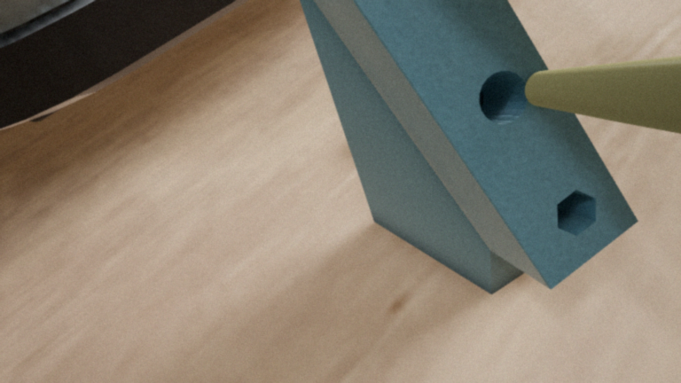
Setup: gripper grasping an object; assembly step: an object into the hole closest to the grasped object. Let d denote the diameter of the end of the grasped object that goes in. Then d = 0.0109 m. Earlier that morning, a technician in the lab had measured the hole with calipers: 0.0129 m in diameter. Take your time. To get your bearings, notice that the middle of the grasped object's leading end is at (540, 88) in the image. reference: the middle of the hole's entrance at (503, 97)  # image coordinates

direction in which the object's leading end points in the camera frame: [-0.16, -0.25, 0.96]
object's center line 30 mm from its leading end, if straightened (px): (635, 81)
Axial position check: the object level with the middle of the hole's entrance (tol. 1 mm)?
yes
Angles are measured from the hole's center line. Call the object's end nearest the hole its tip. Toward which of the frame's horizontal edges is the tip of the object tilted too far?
Toward the top edge
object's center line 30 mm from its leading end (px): (635, 92)
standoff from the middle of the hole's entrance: 0.4 mm
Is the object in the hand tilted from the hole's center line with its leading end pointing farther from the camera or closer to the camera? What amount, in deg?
closer, 0.5 degrees
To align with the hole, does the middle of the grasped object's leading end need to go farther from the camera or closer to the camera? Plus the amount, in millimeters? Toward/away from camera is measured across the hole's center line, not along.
closer, 9.6 mm
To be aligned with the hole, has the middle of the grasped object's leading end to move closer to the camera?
yes
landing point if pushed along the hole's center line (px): (539, 88)
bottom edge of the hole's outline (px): (503, 123)
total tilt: 4.0 degrees
